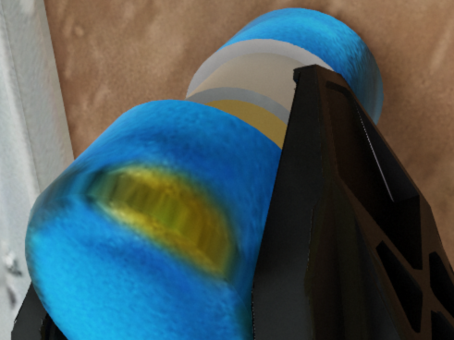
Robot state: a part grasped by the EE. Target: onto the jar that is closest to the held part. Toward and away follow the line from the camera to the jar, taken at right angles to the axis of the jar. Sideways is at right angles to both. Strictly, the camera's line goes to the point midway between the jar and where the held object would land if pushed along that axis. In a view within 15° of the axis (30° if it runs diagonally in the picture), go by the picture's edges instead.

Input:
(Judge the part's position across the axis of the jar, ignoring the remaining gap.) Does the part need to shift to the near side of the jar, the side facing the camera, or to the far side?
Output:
far
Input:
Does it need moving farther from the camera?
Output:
Yes.
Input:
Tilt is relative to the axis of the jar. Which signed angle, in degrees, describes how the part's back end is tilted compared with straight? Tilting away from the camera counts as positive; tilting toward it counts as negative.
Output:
+14°
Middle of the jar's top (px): (237, 169)
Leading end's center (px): (211, 206)
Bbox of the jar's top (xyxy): [156, 87, 322, 248]
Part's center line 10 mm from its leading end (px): (172, 256)
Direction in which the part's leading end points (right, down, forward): [0.46, -0.46, 0.76]
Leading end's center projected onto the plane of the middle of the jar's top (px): (258, 144)
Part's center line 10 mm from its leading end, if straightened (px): (181, 245)
